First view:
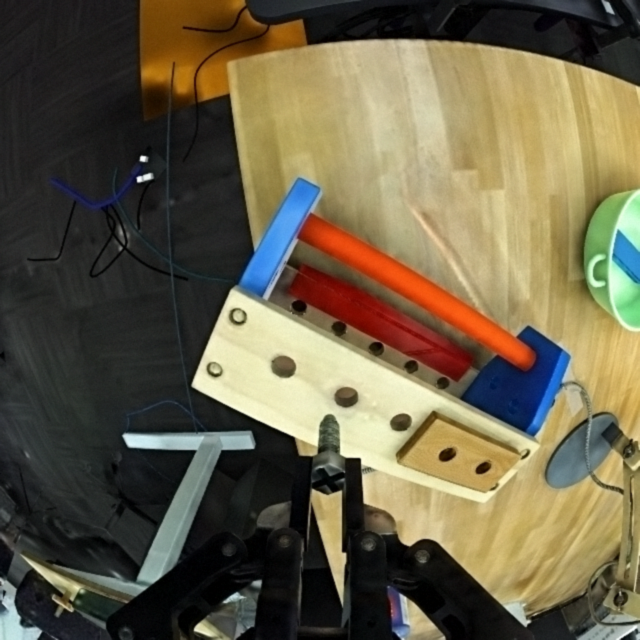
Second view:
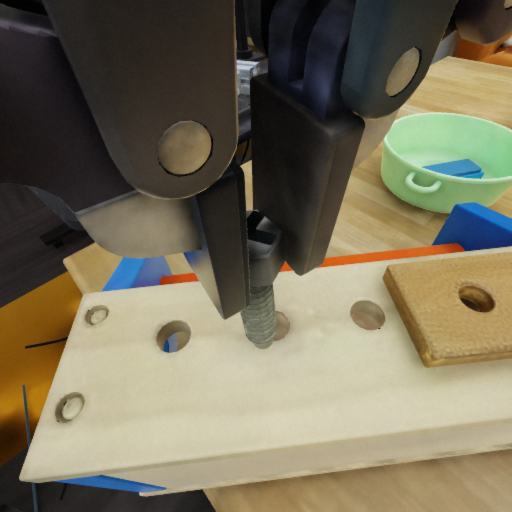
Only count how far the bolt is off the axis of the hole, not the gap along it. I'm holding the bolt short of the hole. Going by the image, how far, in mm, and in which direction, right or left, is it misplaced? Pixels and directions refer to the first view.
10.0 mm, left
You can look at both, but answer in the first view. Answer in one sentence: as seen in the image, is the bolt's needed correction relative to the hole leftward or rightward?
Its needed correction is rightward.
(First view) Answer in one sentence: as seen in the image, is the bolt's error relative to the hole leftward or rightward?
Its error is leftward.
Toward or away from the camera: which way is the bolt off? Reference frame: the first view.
Away from the camera
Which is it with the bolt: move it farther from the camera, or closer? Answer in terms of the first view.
Move it closer to the camera, 7.3 mm.
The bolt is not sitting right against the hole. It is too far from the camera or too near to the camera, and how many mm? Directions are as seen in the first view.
Too far from the camera, by 7.3 mm.
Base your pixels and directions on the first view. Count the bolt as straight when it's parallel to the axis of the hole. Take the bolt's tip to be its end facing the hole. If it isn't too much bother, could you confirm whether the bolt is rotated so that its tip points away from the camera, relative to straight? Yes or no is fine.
Yes
